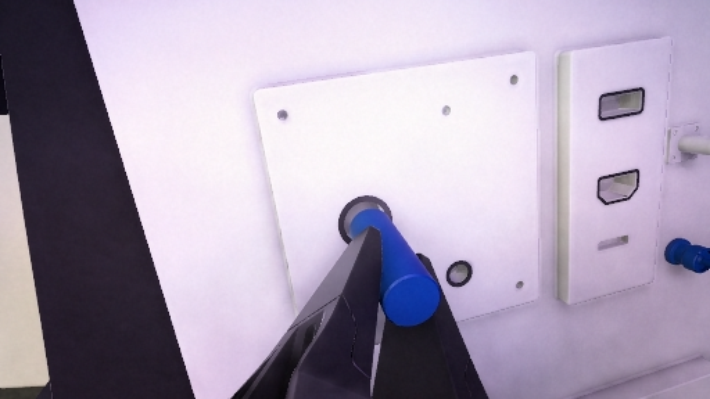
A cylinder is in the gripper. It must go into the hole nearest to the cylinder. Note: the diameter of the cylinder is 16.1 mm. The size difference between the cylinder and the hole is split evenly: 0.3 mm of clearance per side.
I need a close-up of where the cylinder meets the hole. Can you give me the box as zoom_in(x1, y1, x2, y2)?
zoom_in(300, 190, 450, 340)
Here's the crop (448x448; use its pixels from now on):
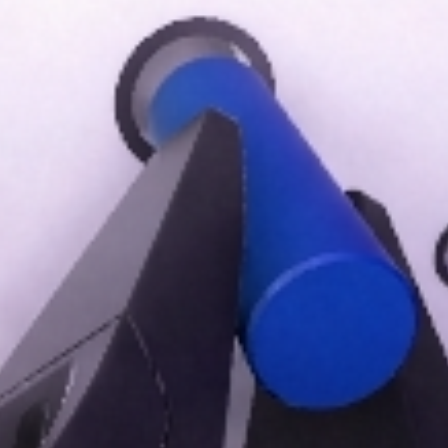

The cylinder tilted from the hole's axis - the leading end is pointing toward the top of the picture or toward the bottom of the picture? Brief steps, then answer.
Leading end at (209, 114)
30 mm back along its center line: (274, 229)
If it were straight, that would be at (286, 204)
The difference has a component of 25.2 px toward the bottom of the picture
At about 9.07 px/mm, that's 25.2 / 9.07 = 2.8 mm
Its tail end leans asin(2.8 / 30) = 5° that way, so its leading end points toward the top of the picture
Answer: Up

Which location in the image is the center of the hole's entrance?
(196, 98)

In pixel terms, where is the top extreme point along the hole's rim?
(196, 34)

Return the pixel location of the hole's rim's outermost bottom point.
(195, 161)

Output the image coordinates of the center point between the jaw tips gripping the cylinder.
(252, 168)

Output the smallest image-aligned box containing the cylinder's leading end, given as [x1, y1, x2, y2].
[147, 54, 270, 171]

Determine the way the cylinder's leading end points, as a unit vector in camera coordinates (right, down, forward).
[-0.19, -0.33, 0.92]

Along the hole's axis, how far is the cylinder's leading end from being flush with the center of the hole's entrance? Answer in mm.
6.0 mm

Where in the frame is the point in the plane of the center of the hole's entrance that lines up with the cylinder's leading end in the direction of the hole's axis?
(197, 99)
